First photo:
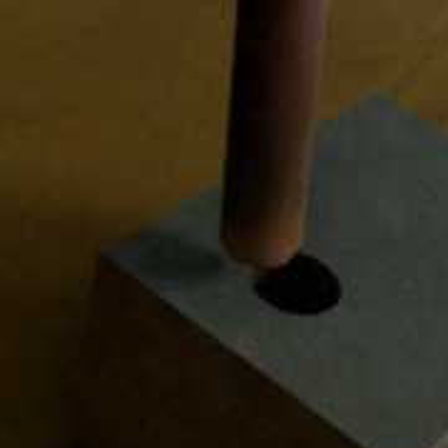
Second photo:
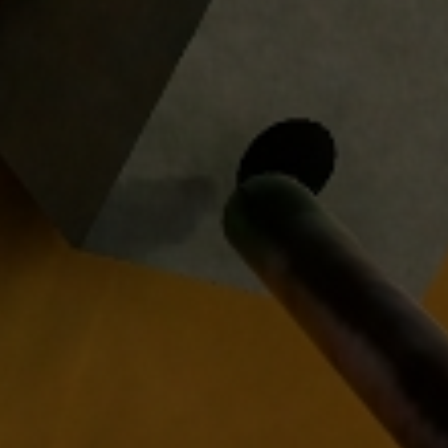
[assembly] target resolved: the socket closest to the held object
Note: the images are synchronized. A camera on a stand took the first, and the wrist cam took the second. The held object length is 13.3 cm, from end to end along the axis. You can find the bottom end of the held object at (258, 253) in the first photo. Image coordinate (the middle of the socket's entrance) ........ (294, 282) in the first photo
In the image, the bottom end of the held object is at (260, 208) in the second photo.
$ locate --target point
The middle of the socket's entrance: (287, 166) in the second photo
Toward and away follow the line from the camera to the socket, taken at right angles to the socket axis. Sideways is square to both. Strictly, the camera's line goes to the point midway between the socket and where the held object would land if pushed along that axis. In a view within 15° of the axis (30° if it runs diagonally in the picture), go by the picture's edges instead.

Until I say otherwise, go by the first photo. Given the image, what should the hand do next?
Swing the held object's rear end 8° right and 11° towards the camera, pivoting on its leading end. Shift the held object 4.8 mm right and 1.4 mm away from the camera. Then push it straight in.
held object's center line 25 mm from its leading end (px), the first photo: (277, 40)
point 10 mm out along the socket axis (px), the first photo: (313, 215)
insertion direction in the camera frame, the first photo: [-0.20, 0.77, 0.61]
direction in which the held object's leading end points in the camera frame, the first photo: [-0.09, 0.89, 0.44]
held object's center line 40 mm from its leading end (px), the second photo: (420, 386)
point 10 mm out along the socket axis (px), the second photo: (336, 217)
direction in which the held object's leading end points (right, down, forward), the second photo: [-0.39, -0.26, 0.88]
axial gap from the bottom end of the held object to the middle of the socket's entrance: 3.8 mm
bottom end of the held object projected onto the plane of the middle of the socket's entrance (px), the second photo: (243, 189)
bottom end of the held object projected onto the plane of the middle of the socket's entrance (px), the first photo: (251, 279)
